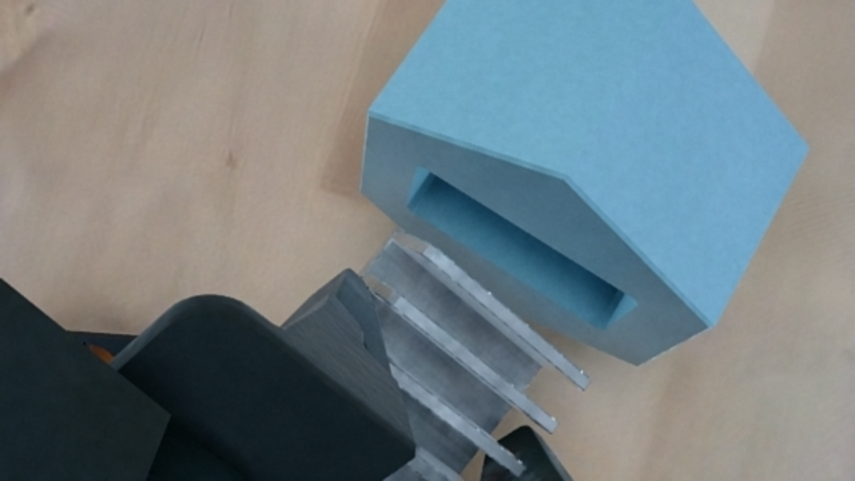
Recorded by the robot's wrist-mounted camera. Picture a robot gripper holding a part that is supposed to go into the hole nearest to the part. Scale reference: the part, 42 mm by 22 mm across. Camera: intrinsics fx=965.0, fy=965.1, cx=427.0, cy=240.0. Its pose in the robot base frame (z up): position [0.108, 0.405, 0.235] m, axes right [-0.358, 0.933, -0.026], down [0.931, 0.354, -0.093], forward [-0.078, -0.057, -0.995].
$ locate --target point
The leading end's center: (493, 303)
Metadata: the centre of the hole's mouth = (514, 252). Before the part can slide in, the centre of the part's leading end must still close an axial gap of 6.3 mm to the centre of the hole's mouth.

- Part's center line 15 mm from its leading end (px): (443, 367)
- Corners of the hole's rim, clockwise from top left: (417, 163), (641, 303), (602, 331), (406, 208)
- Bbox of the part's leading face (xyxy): [393, 225, 596, 382]
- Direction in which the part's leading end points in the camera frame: [0.62, -0.78, 0.10]
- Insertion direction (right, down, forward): [0.53, -0.80, 0.30]
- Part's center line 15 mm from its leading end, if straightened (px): (451, 370)
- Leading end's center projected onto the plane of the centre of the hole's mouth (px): (510, 275)

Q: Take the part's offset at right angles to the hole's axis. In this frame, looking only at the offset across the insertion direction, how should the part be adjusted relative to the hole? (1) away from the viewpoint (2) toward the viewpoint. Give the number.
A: 2

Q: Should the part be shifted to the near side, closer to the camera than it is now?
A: Yes

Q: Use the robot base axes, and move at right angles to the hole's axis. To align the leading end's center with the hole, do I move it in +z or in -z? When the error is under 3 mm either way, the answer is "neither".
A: +z

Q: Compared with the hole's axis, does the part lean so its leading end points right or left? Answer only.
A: Right

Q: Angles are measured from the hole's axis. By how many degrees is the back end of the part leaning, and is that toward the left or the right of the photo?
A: 6°, toward the left.

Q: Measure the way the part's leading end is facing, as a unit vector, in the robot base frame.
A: [-0.96, 0.29, -0.04]

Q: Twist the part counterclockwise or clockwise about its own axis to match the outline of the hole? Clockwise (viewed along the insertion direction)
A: Counterclockwise

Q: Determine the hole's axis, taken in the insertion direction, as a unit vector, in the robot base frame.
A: [-0.95, 0.19, -0.24]

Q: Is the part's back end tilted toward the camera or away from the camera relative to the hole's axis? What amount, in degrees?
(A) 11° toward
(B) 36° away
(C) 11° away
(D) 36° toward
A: C

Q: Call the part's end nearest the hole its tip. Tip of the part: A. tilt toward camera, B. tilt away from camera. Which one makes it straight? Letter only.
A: B

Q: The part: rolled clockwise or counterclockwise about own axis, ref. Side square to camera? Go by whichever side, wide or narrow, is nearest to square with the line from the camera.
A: Clockwise
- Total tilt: 13°
